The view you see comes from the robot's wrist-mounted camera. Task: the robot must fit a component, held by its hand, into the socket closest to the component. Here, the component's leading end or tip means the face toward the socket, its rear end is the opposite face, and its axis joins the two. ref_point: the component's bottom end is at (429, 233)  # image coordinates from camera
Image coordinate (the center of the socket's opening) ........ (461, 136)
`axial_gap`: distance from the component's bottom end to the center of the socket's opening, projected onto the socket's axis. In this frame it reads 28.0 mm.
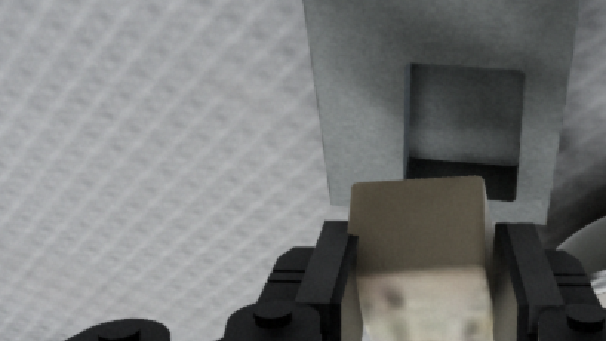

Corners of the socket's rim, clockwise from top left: (398, 61), (530, 71), (515, 202), (403, 192)
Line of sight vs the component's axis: 63°
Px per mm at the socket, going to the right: 4.6
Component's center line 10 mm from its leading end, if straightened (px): (423, 277)
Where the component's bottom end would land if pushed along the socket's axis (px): (444, 126)
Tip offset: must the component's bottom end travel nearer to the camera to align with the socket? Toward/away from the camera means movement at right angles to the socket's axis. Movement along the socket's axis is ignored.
No
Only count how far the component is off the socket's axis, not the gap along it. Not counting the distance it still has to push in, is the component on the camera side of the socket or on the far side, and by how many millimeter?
On the camera side, 3 mm.
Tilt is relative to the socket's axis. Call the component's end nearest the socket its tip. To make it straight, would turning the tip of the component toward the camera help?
No
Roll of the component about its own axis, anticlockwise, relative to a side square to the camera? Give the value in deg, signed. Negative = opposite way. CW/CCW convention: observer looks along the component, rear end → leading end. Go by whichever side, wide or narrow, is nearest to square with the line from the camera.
+8
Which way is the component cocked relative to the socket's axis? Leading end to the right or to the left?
Left
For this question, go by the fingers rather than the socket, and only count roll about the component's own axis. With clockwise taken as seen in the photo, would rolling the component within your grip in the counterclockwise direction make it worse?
Yes
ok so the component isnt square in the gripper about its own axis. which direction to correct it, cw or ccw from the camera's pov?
cw
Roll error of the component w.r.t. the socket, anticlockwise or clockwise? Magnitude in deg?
7° anticlockwise
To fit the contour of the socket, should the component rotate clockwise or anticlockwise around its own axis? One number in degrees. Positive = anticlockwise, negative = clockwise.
-7
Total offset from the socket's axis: 5 mm
